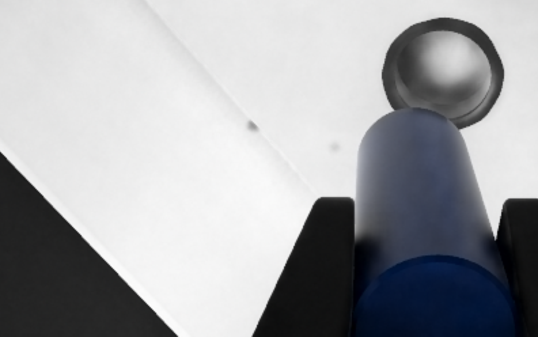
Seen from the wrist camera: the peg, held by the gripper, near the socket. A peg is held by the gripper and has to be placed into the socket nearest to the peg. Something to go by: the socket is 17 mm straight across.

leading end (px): (412, 160)
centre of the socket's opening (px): (442, 76)
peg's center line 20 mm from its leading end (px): (419, 214)
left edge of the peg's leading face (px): (357, 156)
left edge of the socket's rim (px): (393, 71)
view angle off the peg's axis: 20°
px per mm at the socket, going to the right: 5.7
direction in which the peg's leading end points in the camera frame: [-0.05, -0.18, 0.98]
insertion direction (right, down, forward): [0.05, -0.31, 0.95]
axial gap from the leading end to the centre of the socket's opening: 31.4 mm
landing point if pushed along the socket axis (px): (422, 79)
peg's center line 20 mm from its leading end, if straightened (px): (403, 233)
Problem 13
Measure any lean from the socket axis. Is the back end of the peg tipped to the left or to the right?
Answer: right
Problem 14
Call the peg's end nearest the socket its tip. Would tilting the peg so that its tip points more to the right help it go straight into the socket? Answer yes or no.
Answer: yes
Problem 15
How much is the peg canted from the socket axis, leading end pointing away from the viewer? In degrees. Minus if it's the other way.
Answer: 8
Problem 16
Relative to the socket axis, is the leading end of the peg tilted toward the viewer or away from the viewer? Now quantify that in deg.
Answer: 8° away
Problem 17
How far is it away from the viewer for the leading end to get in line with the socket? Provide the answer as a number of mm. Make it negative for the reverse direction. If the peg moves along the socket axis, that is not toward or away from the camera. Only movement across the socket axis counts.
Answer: -0.8
